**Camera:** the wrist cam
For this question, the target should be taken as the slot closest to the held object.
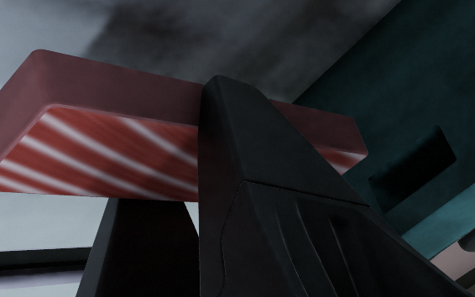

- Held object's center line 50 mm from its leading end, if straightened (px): (139, 144)
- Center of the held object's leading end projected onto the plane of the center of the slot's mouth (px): (384, 170)
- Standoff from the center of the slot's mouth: 22.7 mm
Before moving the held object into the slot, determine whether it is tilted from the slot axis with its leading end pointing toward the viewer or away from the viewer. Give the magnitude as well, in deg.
Away, 1°
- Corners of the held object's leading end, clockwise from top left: (283, 172), (355, 116), (371, 154), (297, 209)
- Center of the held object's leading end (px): (325, 163)
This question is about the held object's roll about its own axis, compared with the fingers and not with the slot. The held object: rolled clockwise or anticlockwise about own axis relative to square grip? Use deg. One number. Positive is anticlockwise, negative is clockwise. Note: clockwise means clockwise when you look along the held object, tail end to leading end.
-3
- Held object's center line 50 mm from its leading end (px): (143, 140)
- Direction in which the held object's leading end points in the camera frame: [0.59, 0.08, 0.81]
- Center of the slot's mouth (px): (410, 170)
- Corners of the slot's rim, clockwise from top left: (366, 179), (437, 123), (457, 159), (383, 215)
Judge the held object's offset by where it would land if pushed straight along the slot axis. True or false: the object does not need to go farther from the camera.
True
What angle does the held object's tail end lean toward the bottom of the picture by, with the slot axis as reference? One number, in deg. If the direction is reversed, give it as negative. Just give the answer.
-1
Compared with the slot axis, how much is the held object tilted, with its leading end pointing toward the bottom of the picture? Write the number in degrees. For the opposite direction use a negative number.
1
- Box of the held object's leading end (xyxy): [283, 116, 371, 209]
